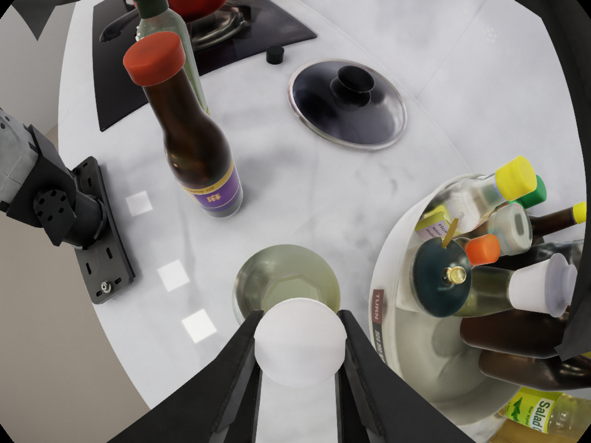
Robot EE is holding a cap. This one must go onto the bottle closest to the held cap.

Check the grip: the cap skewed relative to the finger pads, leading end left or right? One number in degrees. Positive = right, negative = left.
-1

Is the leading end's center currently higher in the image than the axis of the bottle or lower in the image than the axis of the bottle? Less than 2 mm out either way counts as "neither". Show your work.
Leading end at (300, 338), bottle at (295, 306)
Gap along the axis ≈ 4.8 mm
Pushed straight on, it lands at (298, 336)
Its miss has a component of 29.4 px down in the image
Scale that way ≈ 2.51 px/mm
Offset = 29.4 / 2.51 = 11.7 mm
Final answer: lower

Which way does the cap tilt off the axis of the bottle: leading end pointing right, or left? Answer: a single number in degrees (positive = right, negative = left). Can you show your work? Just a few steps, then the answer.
Leading end at (300, 338)
10 mm back along its center line: (300, 345)
If it were straight, that would be at (303, 345)
The difference has a component of 3.3 px left
At about 3.05 px/mm, that's 3.3 / 3.05 = 1.1 mm
Its back end leans asin(1.1 / 10) = 6° that way, so its leading end points right
Final answer: 6

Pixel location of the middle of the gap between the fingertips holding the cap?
(300, 319)

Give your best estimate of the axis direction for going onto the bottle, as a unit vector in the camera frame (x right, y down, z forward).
[-0.10, 0.25, 0.96]

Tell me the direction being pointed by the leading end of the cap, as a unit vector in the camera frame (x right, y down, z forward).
[0.01, 0.24, 0.97]

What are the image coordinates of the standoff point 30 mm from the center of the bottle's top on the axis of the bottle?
(306, 317)
